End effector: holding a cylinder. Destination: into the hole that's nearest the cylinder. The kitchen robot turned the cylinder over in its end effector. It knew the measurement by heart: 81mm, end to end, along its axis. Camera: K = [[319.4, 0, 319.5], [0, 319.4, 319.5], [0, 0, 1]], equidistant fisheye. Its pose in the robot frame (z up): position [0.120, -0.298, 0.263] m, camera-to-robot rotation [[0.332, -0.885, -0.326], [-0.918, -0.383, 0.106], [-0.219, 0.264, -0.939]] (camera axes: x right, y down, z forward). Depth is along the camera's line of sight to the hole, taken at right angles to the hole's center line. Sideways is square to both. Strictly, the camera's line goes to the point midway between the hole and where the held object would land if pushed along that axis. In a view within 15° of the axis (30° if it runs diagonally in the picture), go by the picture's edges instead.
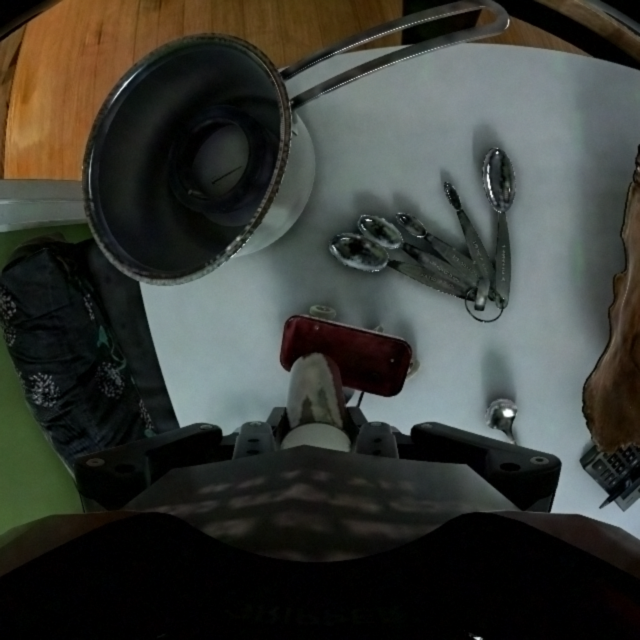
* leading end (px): [315, 375]
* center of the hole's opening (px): [343, 358]
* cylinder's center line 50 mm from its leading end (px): [315, 415]
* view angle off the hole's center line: 23.8 degrees
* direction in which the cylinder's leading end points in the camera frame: [-0.02, -0.26, 0.97]
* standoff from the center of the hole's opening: 34.2 mm
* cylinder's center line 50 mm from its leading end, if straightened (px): [292, 415]
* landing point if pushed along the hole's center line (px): [325, 356]
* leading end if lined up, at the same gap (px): [335, 377]
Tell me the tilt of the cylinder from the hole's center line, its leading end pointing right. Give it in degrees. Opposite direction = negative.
-12.6
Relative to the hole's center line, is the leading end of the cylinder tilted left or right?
left
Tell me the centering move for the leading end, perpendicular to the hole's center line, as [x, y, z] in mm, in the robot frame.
[4.7, -13.0, 0.0]
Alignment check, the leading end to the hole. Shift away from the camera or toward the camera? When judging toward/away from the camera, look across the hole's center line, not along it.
toward
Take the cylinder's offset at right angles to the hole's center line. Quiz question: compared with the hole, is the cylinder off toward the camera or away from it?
Away from it
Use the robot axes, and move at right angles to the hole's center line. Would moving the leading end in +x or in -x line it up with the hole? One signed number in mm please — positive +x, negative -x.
4.7
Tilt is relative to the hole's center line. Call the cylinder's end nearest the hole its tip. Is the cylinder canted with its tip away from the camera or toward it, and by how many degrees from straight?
Tip away from the camera, 6.2°
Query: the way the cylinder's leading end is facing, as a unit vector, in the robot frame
[-0.10, 0.22, -0.97]
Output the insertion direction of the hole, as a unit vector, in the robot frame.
[0.00, 0.00, -1.00]
